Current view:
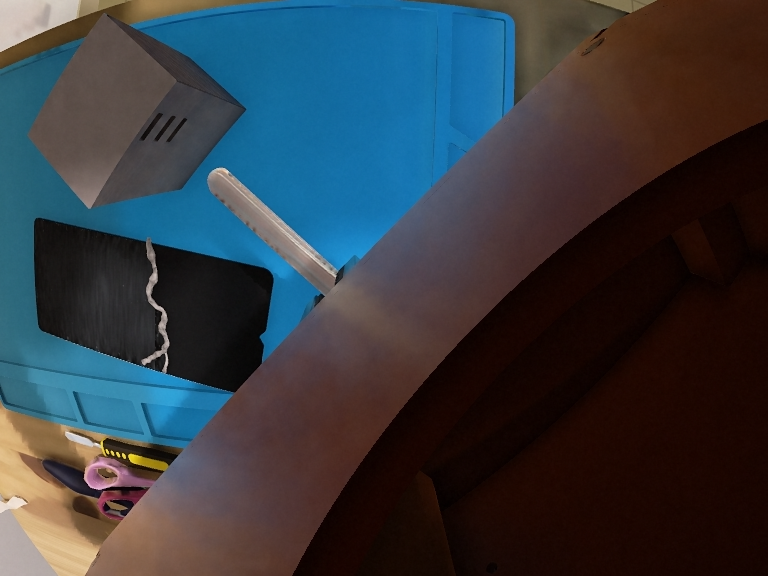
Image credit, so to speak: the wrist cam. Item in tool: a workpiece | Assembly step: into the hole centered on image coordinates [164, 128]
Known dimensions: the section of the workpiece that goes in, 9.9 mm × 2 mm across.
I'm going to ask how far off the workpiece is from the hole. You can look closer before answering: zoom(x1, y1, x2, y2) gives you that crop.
zoom(120, 80, 280, 240)
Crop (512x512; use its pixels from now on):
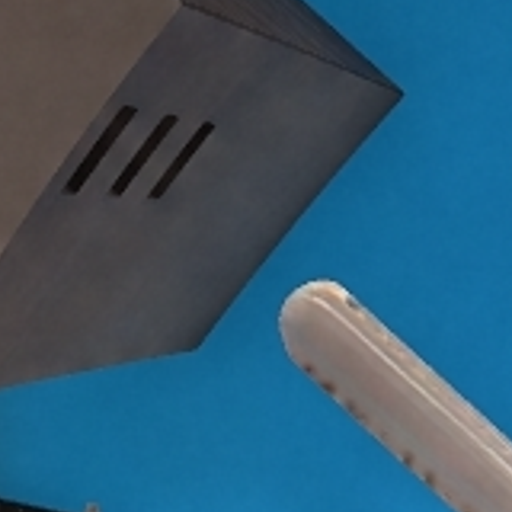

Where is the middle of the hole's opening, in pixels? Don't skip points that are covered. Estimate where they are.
(142, 156)

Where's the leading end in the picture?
(291, 295)

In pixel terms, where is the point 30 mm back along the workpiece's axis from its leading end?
(481, 471)

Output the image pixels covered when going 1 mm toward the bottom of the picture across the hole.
9.2

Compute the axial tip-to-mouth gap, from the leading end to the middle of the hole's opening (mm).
22.6 mm

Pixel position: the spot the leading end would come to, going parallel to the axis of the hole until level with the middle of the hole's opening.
(163, 171)

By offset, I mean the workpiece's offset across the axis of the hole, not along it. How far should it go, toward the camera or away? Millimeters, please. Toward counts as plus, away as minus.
+7.6 mm

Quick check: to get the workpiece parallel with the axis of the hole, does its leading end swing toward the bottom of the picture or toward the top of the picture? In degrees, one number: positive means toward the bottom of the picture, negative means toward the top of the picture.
-1

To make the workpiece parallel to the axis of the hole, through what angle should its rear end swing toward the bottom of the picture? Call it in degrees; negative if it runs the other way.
1

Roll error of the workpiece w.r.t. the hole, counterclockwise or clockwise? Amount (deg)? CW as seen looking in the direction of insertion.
counterclockwise, 1°

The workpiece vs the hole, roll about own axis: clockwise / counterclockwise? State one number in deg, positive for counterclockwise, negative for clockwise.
1
